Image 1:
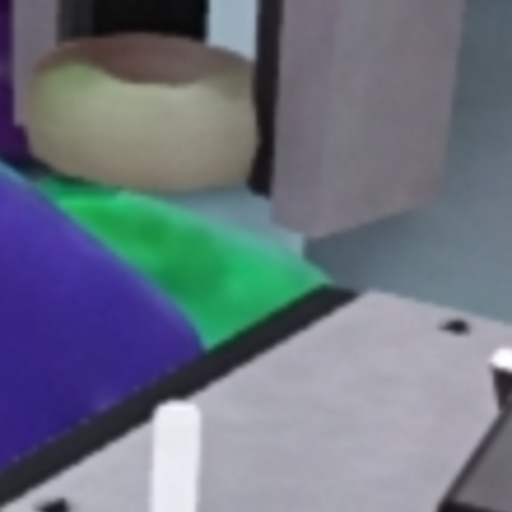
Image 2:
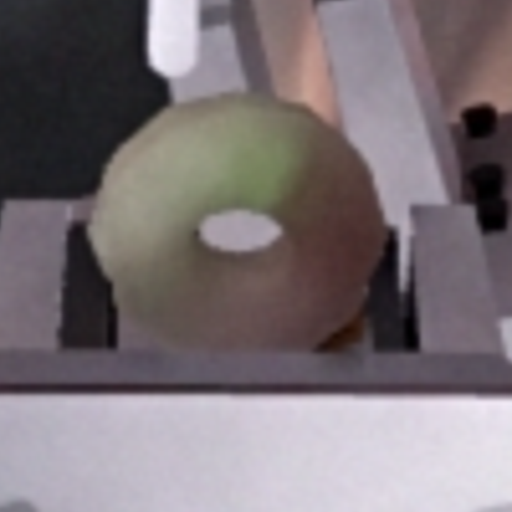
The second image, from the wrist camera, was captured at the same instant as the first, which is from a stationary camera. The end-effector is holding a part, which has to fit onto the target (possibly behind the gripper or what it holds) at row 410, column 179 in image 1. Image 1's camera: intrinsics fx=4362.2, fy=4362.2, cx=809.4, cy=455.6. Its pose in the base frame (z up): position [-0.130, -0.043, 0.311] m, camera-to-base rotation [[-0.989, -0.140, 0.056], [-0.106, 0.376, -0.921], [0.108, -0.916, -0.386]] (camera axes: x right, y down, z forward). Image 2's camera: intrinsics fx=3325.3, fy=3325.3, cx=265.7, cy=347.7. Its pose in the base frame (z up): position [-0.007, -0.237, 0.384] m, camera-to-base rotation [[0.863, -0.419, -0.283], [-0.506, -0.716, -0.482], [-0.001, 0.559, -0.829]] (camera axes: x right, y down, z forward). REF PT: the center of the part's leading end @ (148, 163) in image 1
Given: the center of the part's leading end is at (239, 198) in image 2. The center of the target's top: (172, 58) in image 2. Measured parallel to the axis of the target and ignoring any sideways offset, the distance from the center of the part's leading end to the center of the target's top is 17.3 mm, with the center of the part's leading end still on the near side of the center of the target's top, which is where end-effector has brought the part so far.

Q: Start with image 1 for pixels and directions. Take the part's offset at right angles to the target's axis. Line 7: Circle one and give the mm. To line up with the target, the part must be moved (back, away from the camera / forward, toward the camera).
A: Forward, toward the camera, 3.5 mm
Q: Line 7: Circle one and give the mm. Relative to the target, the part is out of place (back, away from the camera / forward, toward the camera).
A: Back, away from the camera, 3.5 mm
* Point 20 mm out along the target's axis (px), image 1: (193, 147)
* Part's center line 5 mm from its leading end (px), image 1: (152, 96)
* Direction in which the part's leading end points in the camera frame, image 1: [-0.11, 0.92, 0.38]
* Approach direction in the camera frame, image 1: [-0.11, 0.92, 0.39]
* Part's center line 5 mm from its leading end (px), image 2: (238, 241)
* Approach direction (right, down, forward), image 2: [0.00, -0.56, 0.83]
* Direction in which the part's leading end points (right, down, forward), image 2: [0.00, -0.56, 0.83]
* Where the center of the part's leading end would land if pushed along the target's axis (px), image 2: (241, 63)
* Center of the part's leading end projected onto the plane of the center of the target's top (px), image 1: (136, 389)
